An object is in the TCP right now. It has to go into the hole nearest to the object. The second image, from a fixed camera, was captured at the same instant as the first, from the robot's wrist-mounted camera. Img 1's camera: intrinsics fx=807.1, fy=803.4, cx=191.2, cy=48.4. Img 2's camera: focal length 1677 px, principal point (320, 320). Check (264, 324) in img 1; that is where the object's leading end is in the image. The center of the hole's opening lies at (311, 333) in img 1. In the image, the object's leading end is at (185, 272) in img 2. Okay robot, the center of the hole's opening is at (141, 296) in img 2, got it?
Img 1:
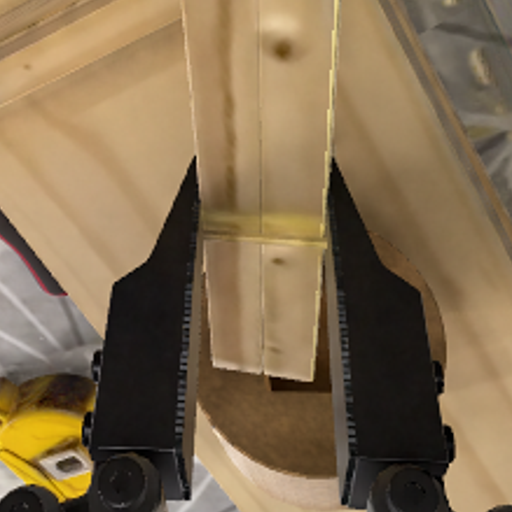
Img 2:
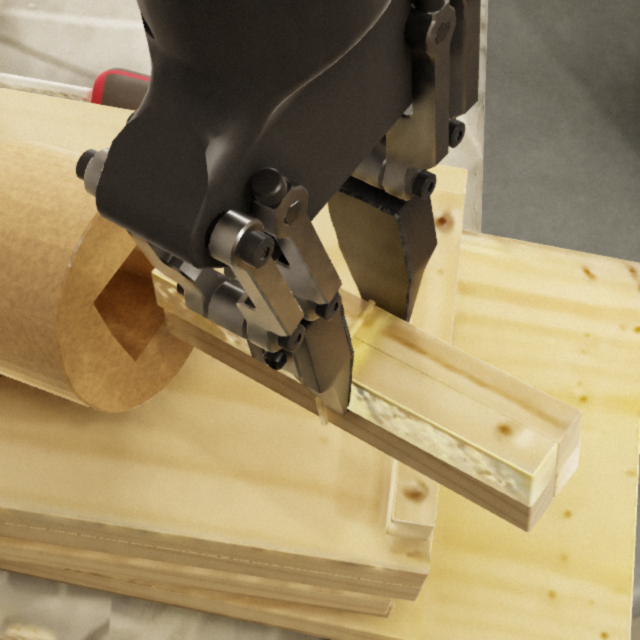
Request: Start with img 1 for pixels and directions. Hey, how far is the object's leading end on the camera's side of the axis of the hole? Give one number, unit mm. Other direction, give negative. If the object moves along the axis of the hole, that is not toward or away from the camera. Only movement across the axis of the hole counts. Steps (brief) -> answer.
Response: Img 1: leading end at (264, 324), hole at (311, 333)
Img 2: leading end at (185, 272), hole at (141, 296)
Let g be the gap along the axis, d the offset away from img 1's camera, and s the offset to the right in img 1
s ≈ -10.8 mm
In img 1 it looks 3.1 mm out along the axis: 0.31 g + 0.95 d + 0.08 s = 3.1
In img 2 it looks 9.2 mm out along the axis: 0.8 g + 0.57 d - 0.2 s = 9.2
Solving: g = 7.6 mm, d = 1.7 mm
Final answer: -1.7
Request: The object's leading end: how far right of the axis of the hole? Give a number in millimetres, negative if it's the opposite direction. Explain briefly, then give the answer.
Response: Leading end at (264, 324), hole at (311, 333)
Gap along the axis ≈ 7.6 mm
Pushed straight in, it lands at (267, 334)
Its miss has a component of 43.3 px left
Scale that way ≈ 4.02 px/mm
Offset = 43.3 / 4.02 = 10.8 mm
Final answer: -10.8
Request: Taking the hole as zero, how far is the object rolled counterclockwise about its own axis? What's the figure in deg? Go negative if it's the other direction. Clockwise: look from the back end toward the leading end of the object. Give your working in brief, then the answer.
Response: Across its leading end, its midline runs from (212, 316) to (317, 332)
Matched to the hole, that would run from (211, 322) to (318, 326)
So it's rolled about 7° clockwise
Final answer: -7
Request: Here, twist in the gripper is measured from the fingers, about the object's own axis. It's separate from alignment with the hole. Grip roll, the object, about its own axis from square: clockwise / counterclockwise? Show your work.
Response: Across its leading end, its midline runs from (212, 316) to (317, 332)
Square in the fingers, that would run from (211, 323) to (317, 325)
So it's rolled about 8° clockwise
Final answer: Clockwise
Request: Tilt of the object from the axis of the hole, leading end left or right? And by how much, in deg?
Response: 7° left
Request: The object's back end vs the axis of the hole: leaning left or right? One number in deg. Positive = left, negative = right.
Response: -7
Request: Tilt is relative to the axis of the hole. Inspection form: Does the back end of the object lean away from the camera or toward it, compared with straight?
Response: The back end leans 10° away from the camera.
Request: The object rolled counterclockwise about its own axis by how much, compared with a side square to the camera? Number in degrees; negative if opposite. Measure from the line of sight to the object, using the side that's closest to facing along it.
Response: -7
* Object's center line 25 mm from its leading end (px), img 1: (264, 265)
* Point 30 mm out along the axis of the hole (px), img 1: (305, 289)
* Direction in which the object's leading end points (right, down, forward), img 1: [0.06, 0.75, 0.66]
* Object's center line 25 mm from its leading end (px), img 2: (261, 313)
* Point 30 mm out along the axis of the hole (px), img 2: (231, 325)
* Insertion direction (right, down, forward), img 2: [-0.82, -0.25, 0.52]
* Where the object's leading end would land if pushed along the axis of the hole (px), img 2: (163, 265)
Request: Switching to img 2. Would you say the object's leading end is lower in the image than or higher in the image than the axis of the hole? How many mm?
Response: 9.6 mm higher
